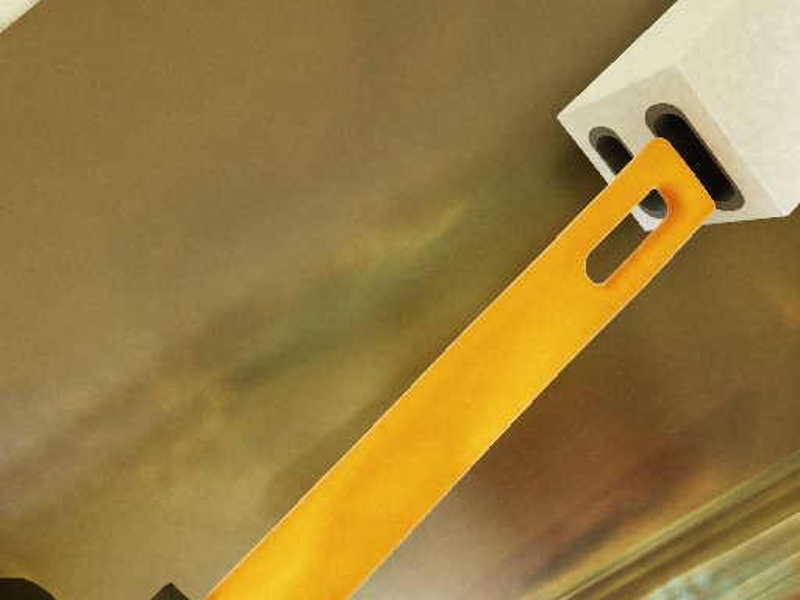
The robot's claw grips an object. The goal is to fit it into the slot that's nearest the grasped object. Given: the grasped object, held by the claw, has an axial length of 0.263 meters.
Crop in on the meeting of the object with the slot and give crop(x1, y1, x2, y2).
crop(440, 50, 800, 410)
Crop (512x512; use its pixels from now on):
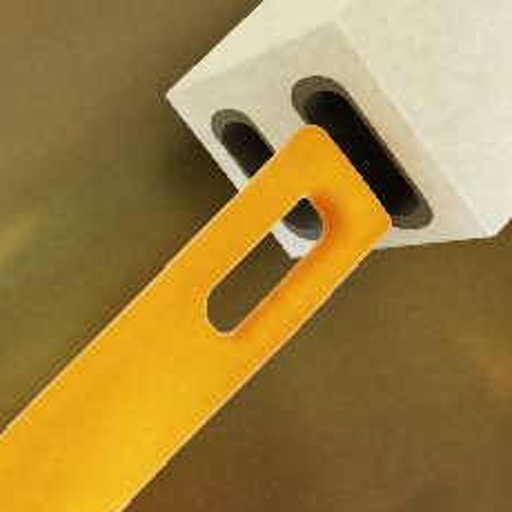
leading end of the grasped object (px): (351, 172)
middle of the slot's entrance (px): (360, 155)
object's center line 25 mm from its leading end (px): (245, 285)
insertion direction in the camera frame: [0.71, -0.68, 0.17]
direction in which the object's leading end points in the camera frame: [0.70, -0.69, 0.19]
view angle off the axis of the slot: 56.9°
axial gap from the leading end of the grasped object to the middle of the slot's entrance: 5.3 mm
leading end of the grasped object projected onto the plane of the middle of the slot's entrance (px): (373, 149)
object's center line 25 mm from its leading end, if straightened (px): (242, 284)
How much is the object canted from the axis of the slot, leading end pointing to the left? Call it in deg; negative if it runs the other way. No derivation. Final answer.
0.9
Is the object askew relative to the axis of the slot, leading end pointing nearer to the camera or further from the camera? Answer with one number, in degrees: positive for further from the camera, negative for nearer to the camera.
0.9
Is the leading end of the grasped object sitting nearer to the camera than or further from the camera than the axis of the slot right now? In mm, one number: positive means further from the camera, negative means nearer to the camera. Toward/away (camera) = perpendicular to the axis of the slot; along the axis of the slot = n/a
-3.3
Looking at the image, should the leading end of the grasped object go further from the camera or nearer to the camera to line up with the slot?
further
